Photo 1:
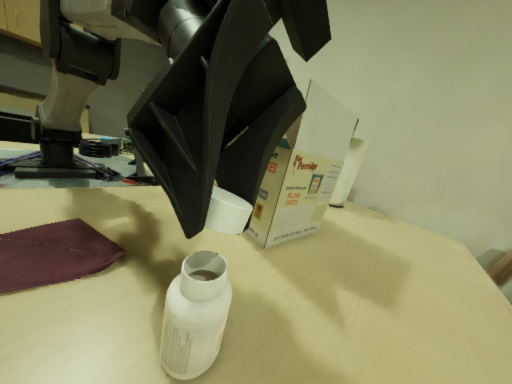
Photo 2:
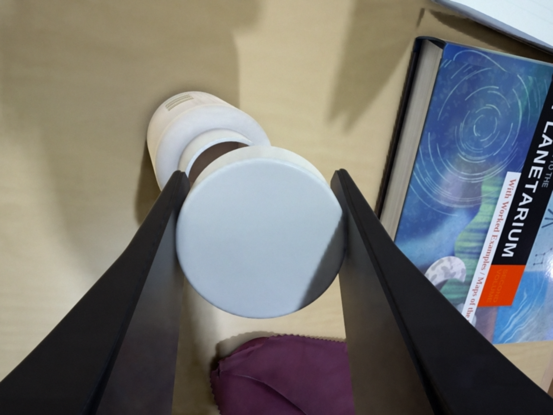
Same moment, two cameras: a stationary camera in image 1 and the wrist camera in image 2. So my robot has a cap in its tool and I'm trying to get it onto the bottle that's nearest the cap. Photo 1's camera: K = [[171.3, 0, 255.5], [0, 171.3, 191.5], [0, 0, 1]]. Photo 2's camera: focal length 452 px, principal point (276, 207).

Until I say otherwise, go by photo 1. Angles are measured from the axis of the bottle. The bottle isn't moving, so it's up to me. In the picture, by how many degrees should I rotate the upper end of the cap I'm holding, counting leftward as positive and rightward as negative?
13°

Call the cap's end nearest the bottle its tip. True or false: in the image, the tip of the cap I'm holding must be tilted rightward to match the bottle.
True

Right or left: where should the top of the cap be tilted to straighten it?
left

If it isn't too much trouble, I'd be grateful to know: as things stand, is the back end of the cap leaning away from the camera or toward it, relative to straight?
Away
